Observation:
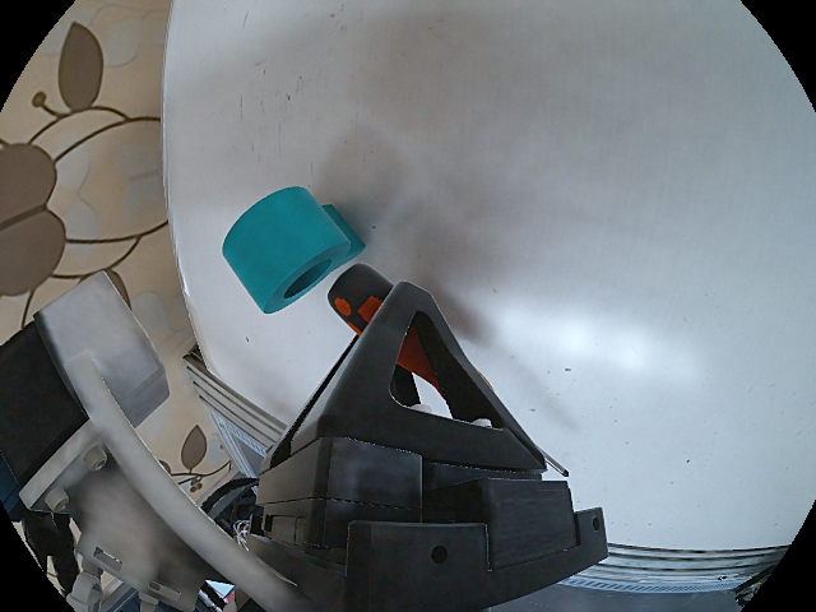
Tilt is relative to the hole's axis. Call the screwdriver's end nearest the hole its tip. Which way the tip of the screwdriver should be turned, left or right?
It should be turned to the right.

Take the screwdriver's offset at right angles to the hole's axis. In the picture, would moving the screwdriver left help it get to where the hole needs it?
Yes

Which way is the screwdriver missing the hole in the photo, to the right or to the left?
It's missing it to the right.
